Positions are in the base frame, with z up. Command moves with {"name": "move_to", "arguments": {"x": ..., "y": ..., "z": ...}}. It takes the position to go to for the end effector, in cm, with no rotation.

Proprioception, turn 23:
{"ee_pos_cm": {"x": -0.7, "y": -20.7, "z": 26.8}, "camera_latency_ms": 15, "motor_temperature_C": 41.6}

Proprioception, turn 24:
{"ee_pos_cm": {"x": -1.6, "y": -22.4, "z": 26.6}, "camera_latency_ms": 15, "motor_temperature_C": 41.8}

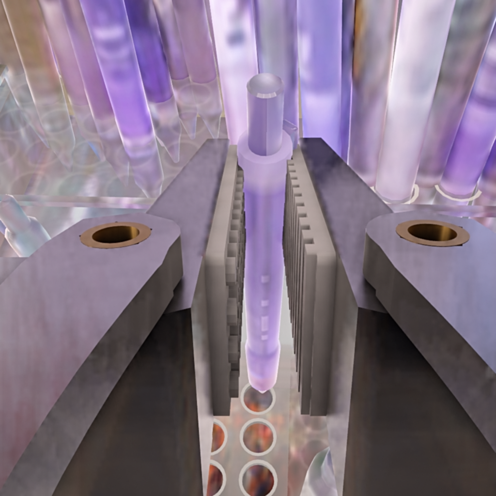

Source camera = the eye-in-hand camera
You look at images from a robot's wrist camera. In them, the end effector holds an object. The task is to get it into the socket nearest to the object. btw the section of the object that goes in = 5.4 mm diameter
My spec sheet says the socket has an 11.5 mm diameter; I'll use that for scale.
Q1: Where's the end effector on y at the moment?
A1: -22.4
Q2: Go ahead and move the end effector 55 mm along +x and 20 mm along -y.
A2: {"name": "move_to", "arguments": {"x": 3.9, "y": -24.4, "z": 26.6}}
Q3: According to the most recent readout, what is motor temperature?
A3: 41.8 C
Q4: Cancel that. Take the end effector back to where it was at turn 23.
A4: {"name": "move_to", "arguments": {"x": -0.7, "y": -20.7, "z": 26.8}}
